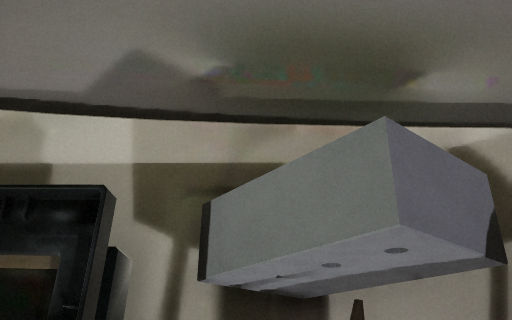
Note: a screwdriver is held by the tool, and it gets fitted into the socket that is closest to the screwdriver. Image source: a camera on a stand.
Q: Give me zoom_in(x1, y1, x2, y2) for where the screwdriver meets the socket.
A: zoom_in(270, 200, 390, 320)
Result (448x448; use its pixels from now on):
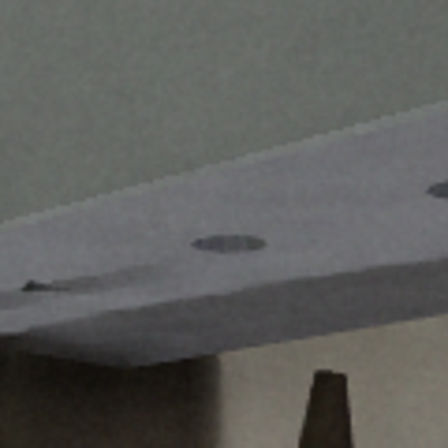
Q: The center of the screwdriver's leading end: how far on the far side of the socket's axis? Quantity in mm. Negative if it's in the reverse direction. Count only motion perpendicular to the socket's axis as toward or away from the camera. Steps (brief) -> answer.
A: Leading end at (330, 372), socket at (230, 244)
Gap along the axis ≈ 10.8 mm
Pushed straight in, it lands at (318, 237)
Its miss has a component of 4.1 px nearer to the camera
Scale that way ≈ 2.8 px/mm
Offset = 4.1 / 2.8 = 1.5 mm
Final answer: -1.5
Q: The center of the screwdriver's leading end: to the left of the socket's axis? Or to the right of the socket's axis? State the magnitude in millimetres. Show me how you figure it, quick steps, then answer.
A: Leading end at (330, 372), socket at (230, 244)
Gap along the axis ≈ 10.8 mm
Pushed straight in, it lands at (318, 237)
Its miss has a component of 89.1 px to the right
Scale that way ≈ 12.18 px/mm
Offset = 89.1 / 12.18 = 7.3 mm
Final answer: right, 7.3 mm
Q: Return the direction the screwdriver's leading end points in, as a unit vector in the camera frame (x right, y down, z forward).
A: [0.16, -0.92, 0.37]
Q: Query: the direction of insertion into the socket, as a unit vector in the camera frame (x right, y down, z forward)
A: [0.01, -0.89, 0.45]
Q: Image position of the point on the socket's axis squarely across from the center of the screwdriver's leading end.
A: (238, 377)
